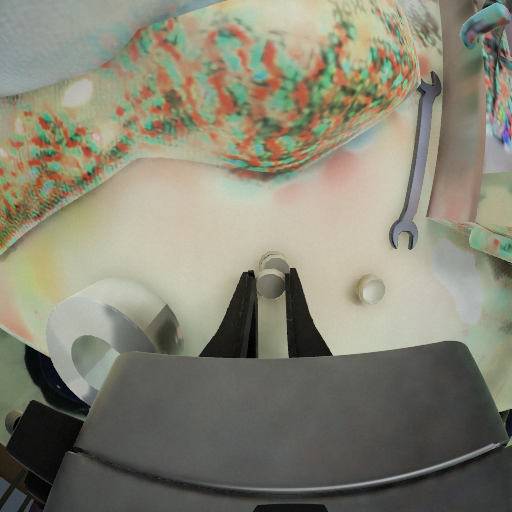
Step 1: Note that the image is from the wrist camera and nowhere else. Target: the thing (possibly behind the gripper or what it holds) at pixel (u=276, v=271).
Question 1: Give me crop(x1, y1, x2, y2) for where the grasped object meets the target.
crop(210, 230, 310, 330)
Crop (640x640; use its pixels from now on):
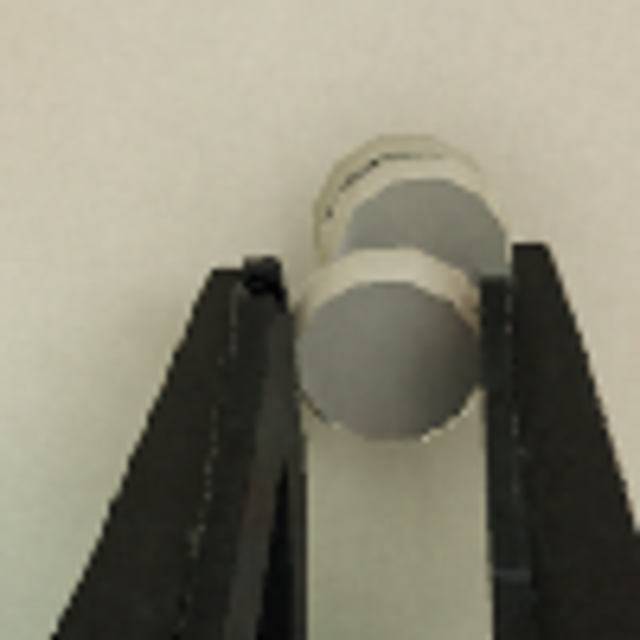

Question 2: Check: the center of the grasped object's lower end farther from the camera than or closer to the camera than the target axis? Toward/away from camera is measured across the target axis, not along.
Farther

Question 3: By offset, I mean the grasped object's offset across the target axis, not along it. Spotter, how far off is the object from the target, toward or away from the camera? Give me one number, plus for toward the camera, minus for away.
-3.6 mm

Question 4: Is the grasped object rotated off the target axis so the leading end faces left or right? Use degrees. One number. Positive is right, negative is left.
9

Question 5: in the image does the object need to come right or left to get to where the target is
right

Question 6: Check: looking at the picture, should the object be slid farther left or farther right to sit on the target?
Farther right

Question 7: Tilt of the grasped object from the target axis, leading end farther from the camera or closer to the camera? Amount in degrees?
Can't tell exactly from this view: somewhere between 20° closer and 8° farther. A closer look or another angle would help.

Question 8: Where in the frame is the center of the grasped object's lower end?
(391, 334)

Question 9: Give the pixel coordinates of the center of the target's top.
(423, 262)

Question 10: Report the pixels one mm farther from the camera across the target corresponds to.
12.0

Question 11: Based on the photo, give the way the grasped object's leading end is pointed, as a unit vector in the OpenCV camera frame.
[0.09, -0.40, 0.91]

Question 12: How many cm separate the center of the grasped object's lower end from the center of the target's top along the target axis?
Hard to tell when looking along the axis: about 0.00 to 1.20 cm. A side view would settle it.

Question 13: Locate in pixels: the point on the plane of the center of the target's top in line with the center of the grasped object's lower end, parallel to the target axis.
(387, 318)

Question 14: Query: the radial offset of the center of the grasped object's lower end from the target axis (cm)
0.54
